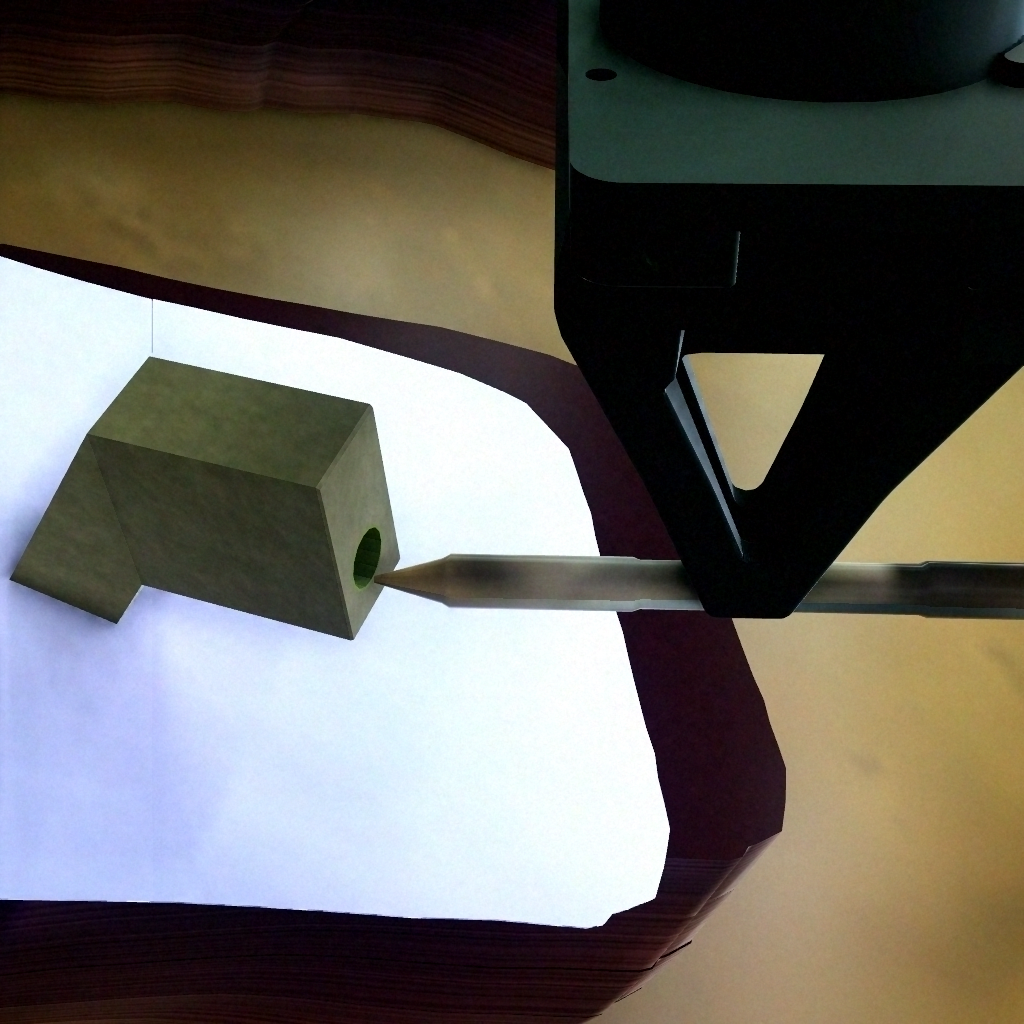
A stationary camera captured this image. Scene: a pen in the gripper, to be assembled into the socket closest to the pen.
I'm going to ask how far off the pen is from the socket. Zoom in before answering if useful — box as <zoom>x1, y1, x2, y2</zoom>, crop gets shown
<zoom>320, 520, 540, 740</zoom>
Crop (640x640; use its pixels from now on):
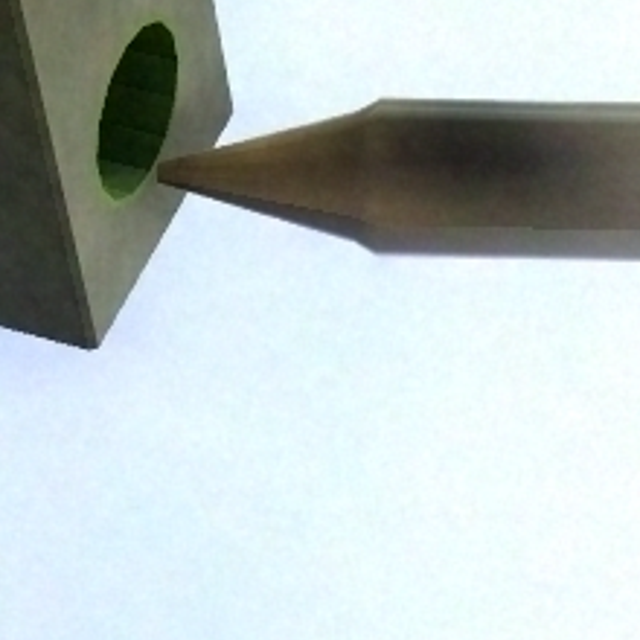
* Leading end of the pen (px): (157, 172)
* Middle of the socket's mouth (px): (137, 110)
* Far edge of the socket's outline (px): (170, 119)
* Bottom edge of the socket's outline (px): (115, 200)
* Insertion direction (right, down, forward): [-0.93, -0.22, 0.30]
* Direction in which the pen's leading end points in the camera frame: [-1.00, -0.02, 0.01]
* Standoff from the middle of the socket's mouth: 1.2 mm
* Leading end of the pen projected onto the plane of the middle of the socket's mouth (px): (140, 168)
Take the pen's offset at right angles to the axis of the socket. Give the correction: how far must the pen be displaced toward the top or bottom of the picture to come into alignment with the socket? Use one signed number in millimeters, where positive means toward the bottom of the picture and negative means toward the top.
-3.3 mm
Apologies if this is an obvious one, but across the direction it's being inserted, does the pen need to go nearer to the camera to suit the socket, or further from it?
nearer
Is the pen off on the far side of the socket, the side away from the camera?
Yes
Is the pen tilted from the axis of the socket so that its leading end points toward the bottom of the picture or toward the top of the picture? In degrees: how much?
13° down
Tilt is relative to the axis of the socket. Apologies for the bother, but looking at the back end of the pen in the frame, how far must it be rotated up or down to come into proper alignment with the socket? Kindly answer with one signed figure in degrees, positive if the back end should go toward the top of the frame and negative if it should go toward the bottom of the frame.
-13°
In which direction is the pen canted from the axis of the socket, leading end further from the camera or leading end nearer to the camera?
Nearer
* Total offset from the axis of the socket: 4.2 mm
